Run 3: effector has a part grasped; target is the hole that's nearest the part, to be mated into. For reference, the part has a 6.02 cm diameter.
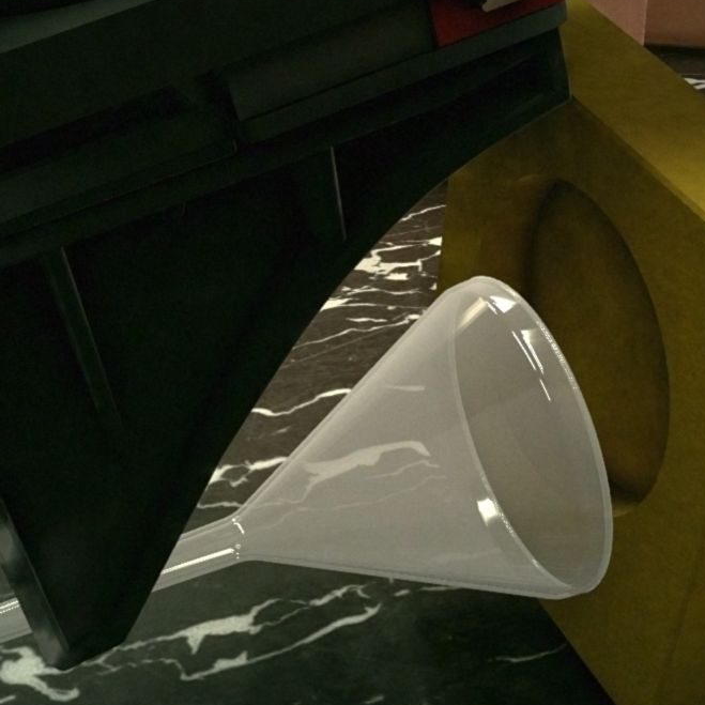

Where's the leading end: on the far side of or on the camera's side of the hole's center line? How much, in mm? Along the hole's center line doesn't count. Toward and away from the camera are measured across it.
far side, 13 mm
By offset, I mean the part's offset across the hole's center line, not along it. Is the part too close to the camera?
No.
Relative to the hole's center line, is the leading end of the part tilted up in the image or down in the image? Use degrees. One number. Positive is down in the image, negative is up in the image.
-4
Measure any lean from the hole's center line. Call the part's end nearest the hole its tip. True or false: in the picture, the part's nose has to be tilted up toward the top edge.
False
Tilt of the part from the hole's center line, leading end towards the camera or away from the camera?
towards
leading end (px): (526, 434)
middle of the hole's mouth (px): (564, 347)
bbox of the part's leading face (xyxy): [452, 275, 613, 592]
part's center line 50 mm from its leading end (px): (270, 526)
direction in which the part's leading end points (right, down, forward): [0.90, -0.30, 0.31]
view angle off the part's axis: 69°
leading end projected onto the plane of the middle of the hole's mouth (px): (549, 428)
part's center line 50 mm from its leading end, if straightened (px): (272, 508)
